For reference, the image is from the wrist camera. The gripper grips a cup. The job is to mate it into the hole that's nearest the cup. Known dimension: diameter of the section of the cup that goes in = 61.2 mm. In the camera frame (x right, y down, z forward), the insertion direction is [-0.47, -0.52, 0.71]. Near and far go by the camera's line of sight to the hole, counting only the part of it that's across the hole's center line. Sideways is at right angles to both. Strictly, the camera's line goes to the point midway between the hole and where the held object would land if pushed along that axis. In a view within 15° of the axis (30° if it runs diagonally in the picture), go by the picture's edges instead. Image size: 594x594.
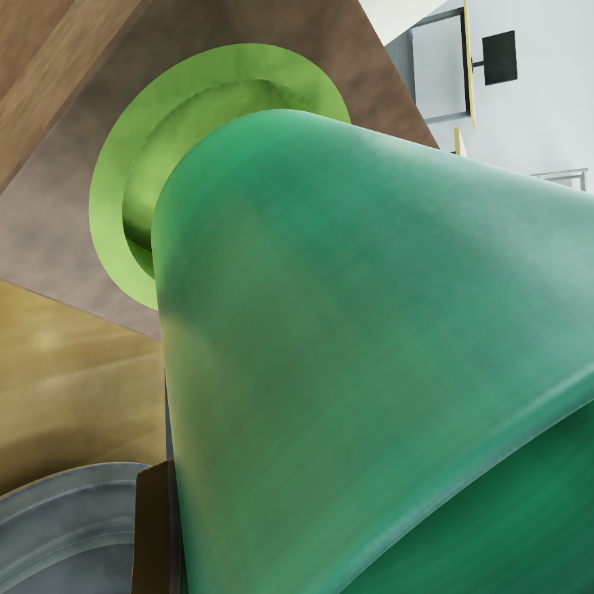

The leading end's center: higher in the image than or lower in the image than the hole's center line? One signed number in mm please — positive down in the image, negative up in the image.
-0.4

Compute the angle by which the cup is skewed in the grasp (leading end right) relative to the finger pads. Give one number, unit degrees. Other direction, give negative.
-8.9

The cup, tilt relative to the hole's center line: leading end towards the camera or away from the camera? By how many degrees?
away, 8.0°

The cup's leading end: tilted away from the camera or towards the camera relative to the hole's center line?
away

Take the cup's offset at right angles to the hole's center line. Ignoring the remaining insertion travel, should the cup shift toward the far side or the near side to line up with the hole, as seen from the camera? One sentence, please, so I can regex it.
It should shift toward the far side.
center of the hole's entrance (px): (237, 199)
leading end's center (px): (265, 223)
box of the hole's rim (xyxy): [122, 79, 332, 294]
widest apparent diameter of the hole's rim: 236 px
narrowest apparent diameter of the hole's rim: 187 px
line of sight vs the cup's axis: 35.4°
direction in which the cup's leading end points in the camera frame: [-0.34, -0.50, 0.80]
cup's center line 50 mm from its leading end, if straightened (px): (414, 363)
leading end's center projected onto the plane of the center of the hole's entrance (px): (226, 187)
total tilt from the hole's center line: 9.1°
